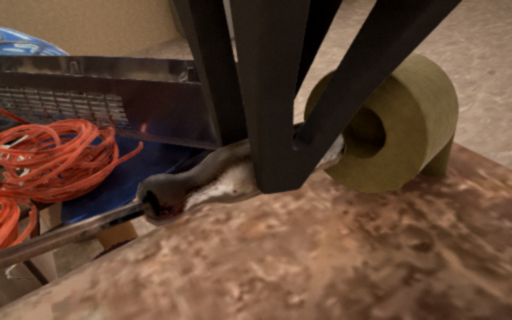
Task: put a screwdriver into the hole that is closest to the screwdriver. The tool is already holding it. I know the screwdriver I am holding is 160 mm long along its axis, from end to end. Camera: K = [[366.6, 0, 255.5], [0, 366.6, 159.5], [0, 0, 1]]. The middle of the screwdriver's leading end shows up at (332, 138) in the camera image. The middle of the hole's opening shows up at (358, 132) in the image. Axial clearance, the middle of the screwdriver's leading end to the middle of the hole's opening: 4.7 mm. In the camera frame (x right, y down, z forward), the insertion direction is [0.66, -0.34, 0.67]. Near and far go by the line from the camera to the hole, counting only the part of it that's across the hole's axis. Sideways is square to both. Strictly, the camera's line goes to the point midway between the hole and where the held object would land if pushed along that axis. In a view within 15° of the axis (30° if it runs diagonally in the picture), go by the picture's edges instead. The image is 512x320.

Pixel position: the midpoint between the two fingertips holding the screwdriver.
(259, 176)
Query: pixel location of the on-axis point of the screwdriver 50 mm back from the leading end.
(208, 184)
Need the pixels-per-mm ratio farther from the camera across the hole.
2.5
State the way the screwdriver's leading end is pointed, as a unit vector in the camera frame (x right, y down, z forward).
[0.82, -0.29, 0.49]
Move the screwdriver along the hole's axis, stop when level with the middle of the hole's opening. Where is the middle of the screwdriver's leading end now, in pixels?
(339, 134)
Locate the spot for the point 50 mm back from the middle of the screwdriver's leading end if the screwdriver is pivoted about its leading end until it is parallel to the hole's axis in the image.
(234, 196)
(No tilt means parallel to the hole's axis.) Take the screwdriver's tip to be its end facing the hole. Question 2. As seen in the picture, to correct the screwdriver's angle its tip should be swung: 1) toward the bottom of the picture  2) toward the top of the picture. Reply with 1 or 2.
2
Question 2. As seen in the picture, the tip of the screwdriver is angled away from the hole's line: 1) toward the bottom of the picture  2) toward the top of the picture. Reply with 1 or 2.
1
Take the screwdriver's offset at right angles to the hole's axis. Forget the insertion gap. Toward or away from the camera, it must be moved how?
Toward the camera
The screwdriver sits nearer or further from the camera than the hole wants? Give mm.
Further, 7.0 mm.
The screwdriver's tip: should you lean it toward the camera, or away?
away
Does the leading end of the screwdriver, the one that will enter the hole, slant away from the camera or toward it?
toward
